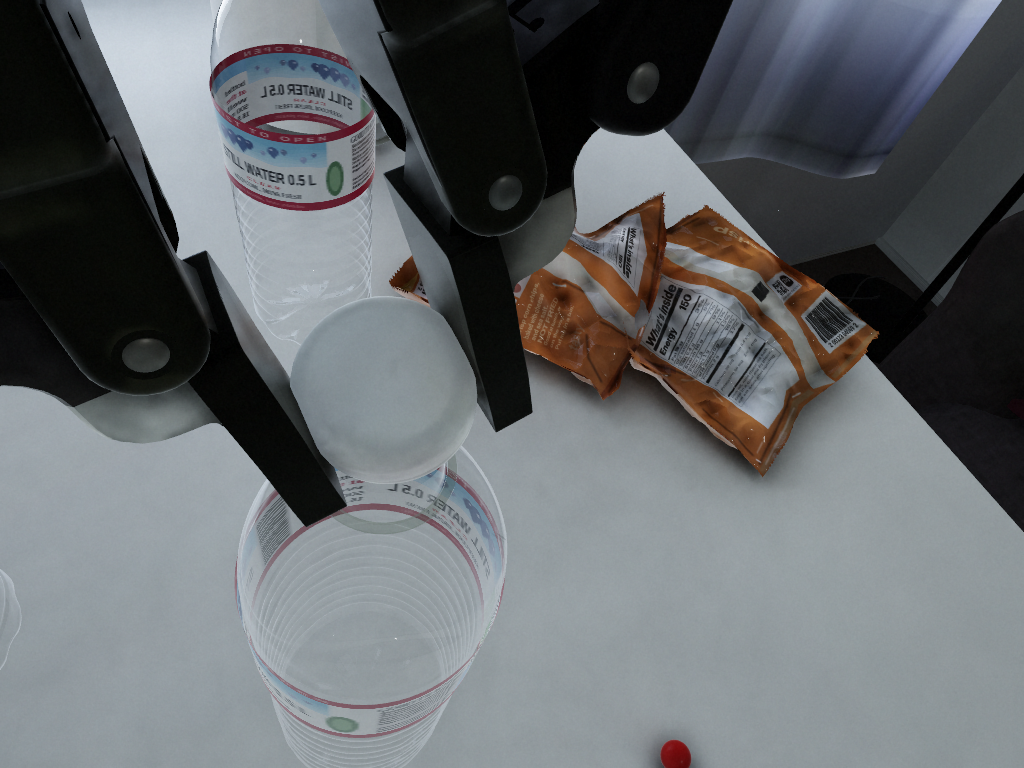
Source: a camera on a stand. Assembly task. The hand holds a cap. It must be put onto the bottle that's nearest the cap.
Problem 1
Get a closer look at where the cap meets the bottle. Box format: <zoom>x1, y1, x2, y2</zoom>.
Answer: <zoom>230, 260, 540, 570</zoom>
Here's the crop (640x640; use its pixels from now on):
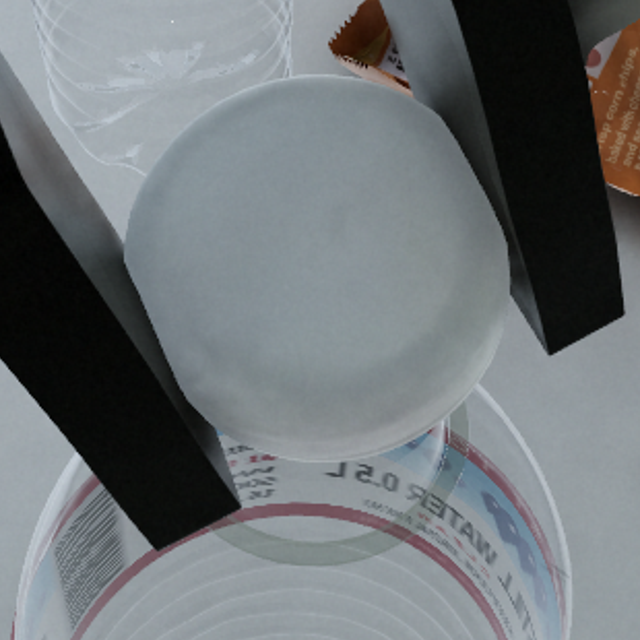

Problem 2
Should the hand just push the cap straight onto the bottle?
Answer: No. Swing the cap's upper end 7 deg right and 20 deg away from the camera, pivoting on its leading end. Then guide it straight on.

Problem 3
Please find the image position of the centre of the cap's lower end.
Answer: [331, 285]

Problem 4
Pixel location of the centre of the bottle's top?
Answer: [323, 364]

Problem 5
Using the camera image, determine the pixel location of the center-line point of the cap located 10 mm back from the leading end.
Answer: [316, 249]

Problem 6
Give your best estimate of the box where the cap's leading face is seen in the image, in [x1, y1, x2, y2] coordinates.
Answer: [149, 119, 509, 462]

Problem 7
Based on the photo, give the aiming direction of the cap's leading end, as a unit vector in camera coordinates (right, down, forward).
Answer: [-0.06, 0.28, 0.96]

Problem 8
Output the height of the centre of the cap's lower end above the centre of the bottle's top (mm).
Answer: 12.1 mm

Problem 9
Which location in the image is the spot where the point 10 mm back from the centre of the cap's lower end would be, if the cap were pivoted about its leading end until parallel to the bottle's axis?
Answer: [337, 208]

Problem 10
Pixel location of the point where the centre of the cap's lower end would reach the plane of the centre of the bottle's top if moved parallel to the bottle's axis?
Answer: [325, 364]

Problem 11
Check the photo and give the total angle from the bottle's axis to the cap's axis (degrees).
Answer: 21 deg
